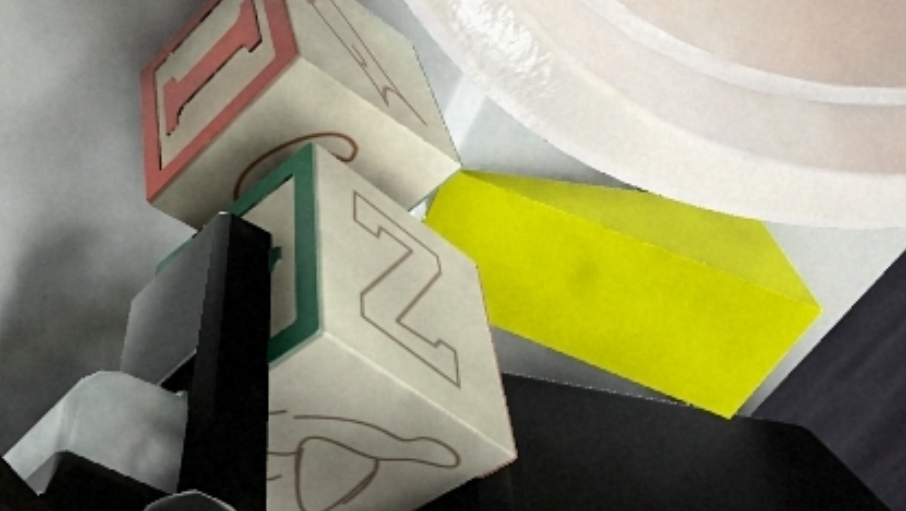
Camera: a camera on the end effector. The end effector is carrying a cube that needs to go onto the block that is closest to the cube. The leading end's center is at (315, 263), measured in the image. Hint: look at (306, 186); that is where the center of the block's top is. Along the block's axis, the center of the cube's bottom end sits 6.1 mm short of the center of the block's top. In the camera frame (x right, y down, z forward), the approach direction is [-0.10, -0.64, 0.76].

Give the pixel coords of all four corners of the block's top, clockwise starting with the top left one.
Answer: (143, 204), (297, 52), (467, 167), (312, 294)
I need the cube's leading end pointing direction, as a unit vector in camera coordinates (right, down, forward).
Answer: [0.04, -0.63, 0.77]
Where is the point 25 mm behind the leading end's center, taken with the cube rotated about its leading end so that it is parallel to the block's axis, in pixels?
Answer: (351, 423)
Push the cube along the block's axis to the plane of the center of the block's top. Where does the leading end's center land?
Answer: (308, 230)
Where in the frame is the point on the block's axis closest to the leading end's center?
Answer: (313, 218)
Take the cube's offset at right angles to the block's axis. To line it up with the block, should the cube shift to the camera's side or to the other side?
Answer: the camera's side
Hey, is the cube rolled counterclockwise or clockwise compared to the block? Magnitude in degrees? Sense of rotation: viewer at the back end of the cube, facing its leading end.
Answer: clockwise, 1 degree
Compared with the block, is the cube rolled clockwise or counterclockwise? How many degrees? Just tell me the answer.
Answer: clockwise, 1 degree
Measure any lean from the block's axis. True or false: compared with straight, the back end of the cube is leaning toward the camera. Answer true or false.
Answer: true
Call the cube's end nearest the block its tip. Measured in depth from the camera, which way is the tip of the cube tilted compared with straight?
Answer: Away from the camera
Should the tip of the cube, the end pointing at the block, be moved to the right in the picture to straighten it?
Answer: No
